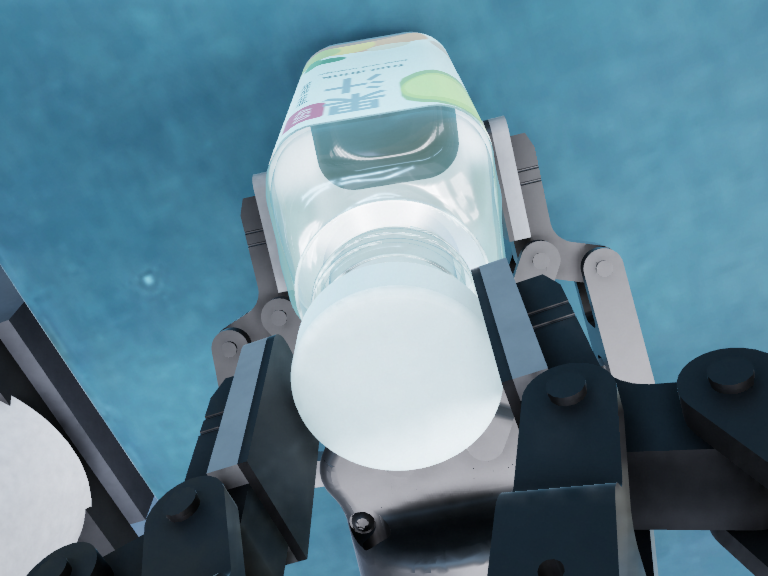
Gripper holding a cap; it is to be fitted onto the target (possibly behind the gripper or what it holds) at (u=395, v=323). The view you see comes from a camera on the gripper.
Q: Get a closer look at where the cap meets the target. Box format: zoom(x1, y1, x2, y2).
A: zoom(290, 240, 560, 510)
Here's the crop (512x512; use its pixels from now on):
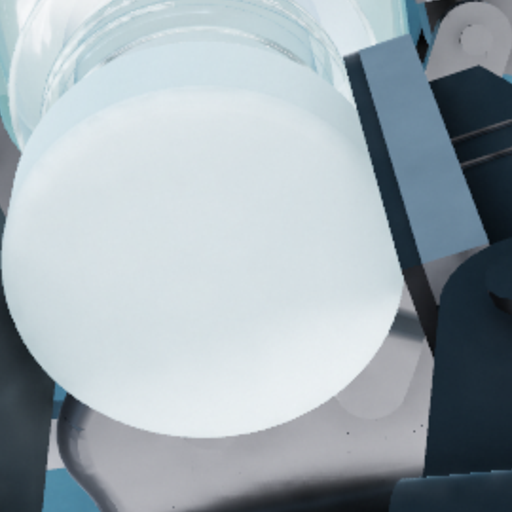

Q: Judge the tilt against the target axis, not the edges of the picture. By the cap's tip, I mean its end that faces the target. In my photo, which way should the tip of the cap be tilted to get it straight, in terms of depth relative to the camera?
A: Toward the camera

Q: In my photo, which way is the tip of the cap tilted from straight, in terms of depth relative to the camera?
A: Away from the camera

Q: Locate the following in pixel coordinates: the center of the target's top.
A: (200, 159)

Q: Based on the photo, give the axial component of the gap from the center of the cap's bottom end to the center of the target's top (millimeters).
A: 11.4 mm

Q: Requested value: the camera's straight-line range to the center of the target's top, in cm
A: 15.4 cm

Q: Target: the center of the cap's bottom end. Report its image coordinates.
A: (202, 217)

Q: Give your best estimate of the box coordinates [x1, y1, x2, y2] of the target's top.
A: [51, 25, 346, 280]

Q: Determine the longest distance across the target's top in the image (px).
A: 295 px

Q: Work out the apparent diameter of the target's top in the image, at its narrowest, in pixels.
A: 252 px

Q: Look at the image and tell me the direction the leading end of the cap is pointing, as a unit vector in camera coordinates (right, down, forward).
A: [0.01, -0.41, 0.91]

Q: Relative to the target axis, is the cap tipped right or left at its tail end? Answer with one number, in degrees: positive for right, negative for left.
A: -1

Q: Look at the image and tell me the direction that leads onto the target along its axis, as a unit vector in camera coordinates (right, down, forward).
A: [-0.01, -0.47, 0.88]

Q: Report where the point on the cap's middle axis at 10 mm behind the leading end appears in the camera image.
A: (202, 268)

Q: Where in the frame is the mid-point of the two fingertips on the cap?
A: (192, 222)

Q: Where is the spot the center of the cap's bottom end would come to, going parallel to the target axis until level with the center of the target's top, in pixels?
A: (199, 160)

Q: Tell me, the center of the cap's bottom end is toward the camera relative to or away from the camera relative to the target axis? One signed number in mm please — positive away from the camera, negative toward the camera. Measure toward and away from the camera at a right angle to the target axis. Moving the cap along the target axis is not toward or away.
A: 0.2

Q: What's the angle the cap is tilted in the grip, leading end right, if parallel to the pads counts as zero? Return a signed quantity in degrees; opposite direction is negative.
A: 0

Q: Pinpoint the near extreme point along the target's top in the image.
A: (192, 24)
